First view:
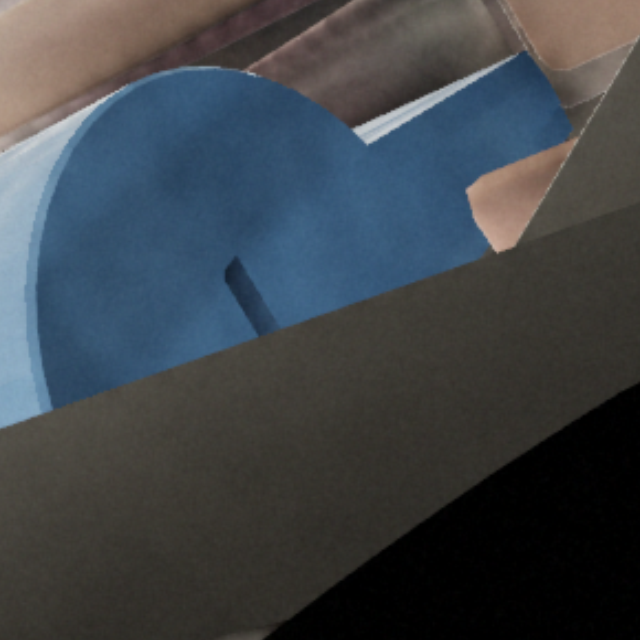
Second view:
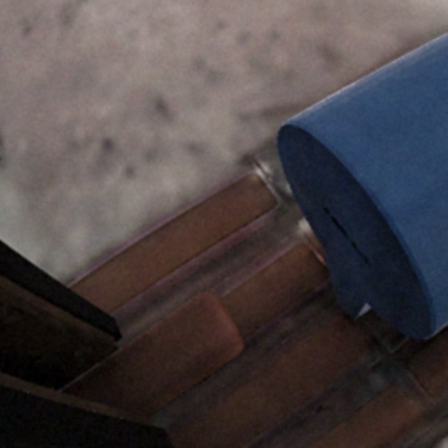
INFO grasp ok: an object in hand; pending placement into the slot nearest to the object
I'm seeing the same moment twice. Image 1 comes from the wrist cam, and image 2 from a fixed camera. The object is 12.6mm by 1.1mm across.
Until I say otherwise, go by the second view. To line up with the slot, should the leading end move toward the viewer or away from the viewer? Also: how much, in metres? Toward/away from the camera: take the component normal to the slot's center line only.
away, 0.002 m

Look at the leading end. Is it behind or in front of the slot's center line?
in front

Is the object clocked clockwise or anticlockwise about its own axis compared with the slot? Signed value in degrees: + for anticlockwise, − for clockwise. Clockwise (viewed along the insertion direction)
12

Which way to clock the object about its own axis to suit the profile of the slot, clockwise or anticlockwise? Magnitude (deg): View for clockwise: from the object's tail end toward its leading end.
clockwise, 12°

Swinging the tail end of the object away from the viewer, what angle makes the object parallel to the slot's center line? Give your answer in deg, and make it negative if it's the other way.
-9

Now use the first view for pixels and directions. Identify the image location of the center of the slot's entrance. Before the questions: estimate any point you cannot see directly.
(277, 345)

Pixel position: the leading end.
(505, 268)

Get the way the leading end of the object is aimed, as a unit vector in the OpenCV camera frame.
[-0.77, 0.35, 0.54]

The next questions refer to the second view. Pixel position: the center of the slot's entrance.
(347, 236)

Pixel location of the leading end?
(229, 314)

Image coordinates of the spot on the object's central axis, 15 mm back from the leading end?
(152, 366)

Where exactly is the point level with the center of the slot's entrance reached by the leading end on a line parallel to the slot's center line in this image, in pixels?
(348, 233)

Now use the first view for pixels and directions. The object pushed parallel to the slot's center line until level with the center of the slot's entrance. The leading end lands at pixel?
(259, 356)
